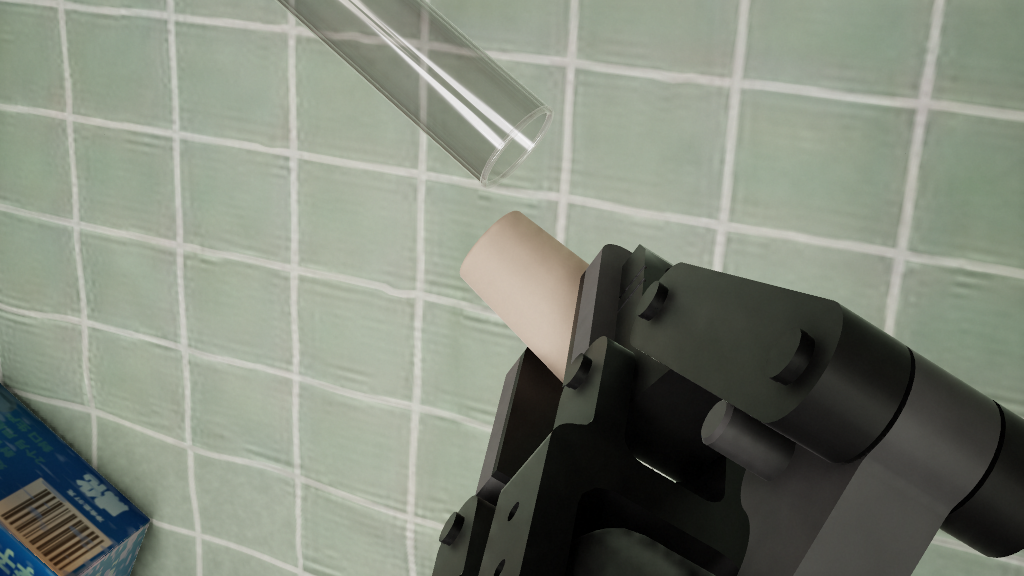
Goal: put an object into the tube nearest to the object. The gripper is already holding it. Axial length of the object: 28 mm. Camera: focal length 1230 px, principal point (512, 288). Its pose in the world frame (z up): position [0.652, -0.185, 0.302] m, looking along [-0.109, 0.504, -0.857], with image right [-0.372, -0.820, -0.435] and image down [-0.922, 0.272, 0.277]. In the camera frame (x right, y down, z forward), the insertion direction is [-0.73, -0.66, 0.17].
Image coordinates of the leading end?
(488, 242)
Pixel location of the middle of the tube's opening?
(519, 149)
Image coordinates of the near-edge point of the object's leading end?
(479, 236)
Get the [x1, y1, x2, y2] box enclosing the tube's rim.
[488, 114, 550, 184]
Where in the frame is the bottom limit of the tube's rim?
(489, 184)
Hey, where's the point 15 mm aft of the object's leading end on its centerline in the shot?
(551, 298)
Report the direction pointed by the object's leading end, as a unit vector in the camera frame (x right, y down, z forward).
[-0.73, -0.66, 0.19]
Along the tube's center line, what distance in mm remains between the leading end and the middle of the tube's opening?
11 mm
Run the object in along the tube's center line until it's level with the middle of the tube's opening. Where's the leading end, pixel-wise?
(443, 202)
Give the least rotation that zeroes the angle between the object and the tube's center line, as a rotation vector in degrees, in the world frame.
[0, -1, -1]
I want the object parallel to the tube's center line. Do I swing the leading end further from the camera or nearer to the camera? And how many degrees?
nearer, 1°
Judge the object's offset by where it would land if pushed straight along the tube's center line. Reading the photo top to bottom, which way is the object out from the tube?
Toward the bottom
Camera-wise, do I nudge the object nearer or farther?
farther
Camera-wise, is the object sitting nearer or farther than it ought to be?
nearer
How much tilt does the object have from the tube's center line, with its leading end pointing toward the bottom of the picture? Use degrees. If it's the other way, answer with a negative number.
0
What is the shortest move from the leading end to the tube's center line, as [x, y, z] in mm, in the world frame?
[3.4, -6.4, -22.0]
